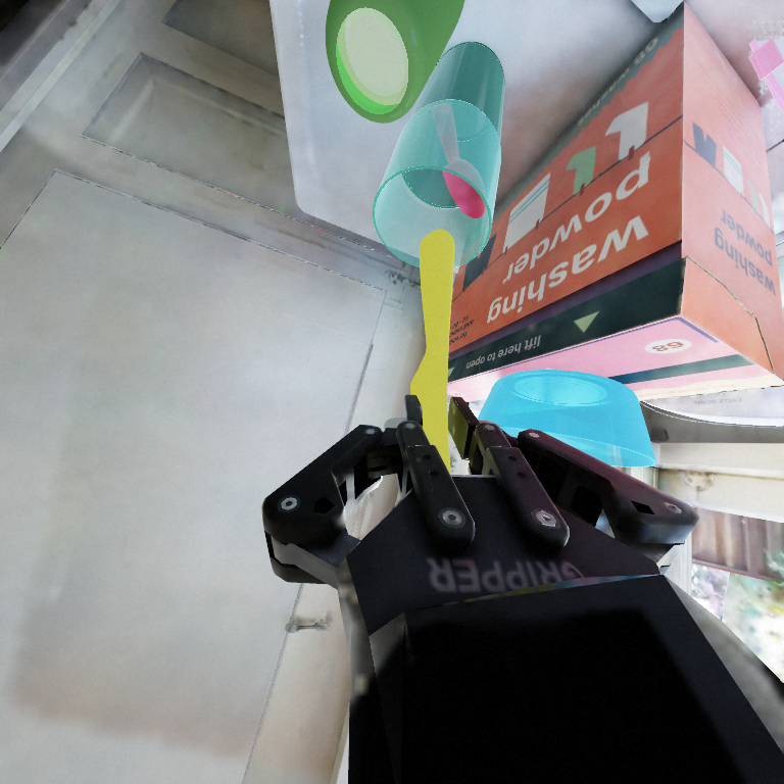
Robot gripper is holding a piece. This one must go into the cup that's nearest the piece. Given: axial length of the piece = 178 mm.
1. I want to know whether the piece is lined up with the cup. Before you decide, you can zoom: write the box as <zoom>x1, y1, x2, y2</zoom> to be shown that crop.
<zoom>320, 160, 550, 390</zoom>
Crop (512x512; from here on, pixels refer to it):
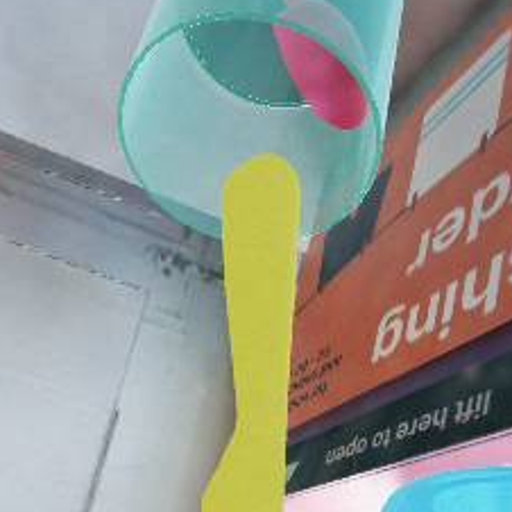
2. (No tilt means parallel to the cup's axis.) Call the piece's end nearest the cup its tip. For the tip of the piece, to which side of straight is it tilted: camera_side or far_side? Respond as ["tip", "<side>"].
["tip", "camera_side"]
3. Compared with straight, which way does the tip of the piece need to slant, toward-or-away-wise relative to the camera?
Away from the camera
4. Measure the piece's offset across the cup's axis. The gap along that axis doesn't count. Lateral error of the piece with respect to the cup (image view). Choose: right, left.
Right
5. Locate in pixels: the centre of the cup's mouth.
(244, 150)
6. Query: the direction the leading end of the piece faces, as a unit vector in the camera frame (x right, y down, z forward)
[0.05, -0.98, 0.17]
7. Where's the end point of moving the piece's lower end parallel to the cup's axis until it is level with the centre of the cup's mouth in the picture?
(267, 149)
